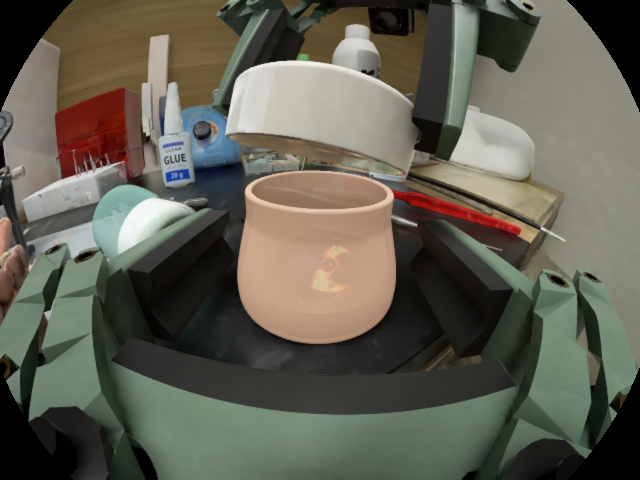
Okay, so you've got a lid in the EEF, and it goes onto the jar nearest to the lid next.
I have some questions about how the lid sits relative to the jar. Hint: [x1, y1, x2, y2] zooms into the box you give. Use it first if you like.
[130, 10, 410, 290]
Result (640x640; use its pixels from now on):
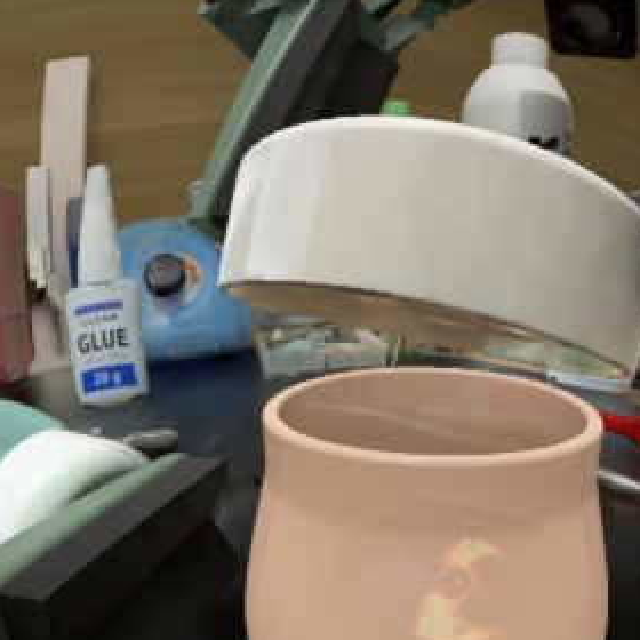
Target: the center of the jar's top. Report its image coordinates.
(433, 400)
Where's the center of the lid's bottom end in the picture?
(424, 330)
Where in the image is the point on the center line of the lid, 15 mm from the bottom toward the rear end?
(448, 228)
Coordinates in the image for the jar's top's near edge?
(433, 462)
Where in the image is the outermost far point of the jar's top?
(433, 366)
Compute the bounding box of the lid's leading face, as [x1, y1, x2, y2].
[216, 283, 631, 380]
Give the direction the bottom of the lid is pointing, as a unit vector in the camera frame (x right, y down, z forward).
[-0.21, 0.94, 0.26]
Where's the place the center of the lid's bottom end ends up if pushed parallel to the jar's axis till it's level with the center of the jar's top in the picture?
(422, 404)
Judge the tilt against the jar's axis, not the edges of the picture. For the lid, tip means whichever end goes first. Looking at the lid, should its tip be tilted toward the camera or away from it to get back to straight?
away
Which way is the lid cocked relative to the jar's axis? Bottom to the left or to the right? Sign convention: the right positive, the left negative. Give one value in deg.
-10
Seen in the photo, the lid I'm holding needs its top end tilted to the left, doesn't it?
Yes
